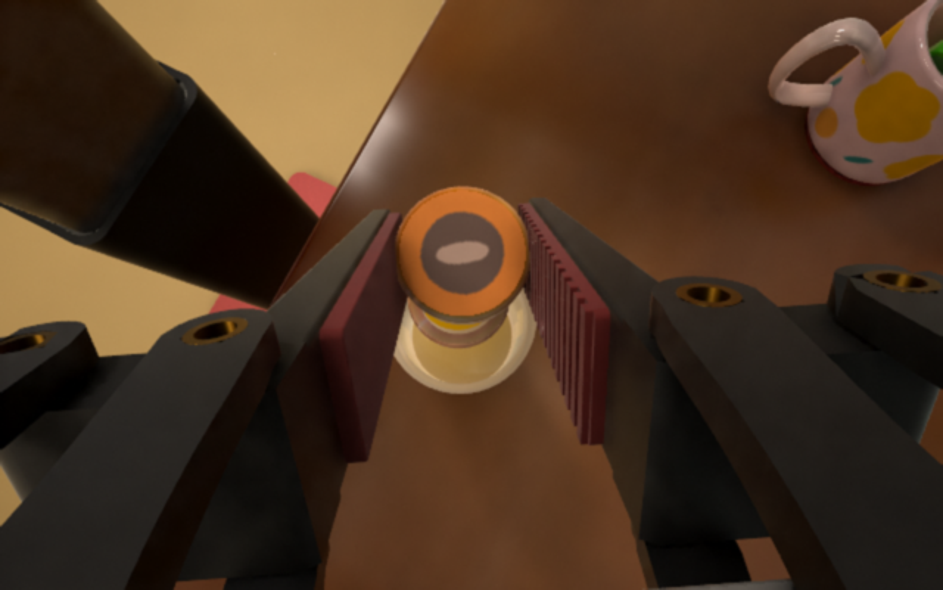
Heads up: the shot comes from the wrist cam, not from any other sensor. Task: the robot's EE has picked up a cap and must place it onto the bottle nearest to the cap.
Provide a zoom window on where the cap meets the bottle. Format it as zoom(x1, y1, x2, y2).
zoom(290, 130, 560, 400)
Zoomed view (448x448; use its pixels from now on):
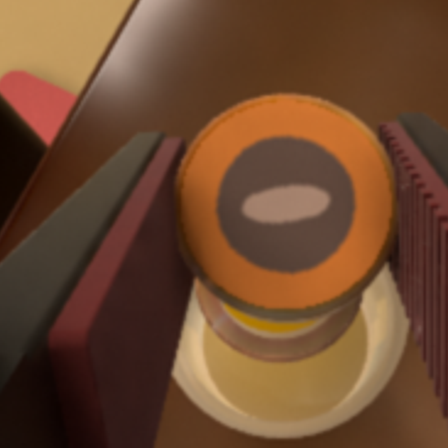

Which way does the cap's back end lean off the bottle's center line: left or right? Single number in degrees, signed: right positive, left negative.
-1

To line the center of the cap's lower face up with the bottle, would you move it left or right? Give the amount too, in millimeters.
Left, 2 mm

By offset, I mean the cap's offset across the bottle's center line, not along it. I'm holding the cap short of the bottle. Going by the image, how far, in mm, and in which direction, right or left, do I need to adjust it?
2 mm, left

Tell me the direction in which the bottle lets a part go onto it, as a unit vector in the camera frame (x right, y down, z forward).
[-0.01, 0.18, 0.98]

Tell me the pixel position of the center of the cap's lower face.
(288, 219)

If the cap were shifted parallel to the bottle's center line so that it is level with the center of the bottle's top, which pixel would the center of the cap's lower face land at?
(288, 261)

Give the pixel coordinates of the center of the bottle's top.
(279, 272)

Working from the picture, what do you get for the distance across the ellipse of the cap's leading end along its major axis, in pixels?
209 px

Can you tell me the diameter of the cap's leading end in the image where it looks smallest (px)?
205 px

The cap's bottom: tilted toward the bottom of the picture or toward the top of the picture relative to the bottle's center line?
Up

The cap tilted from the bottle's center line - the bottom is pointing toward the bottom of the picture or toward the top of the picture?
Up

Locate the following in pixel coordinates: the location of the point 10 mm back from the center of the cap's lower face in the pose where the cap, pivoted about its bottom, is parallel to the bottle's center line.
(287, 202)

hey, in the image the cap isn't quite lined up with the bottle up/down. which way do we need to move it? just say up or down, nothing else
down

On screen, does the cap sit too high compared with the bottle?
Yes

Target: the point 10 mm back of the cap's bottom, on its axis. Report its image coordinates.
(286, 208)
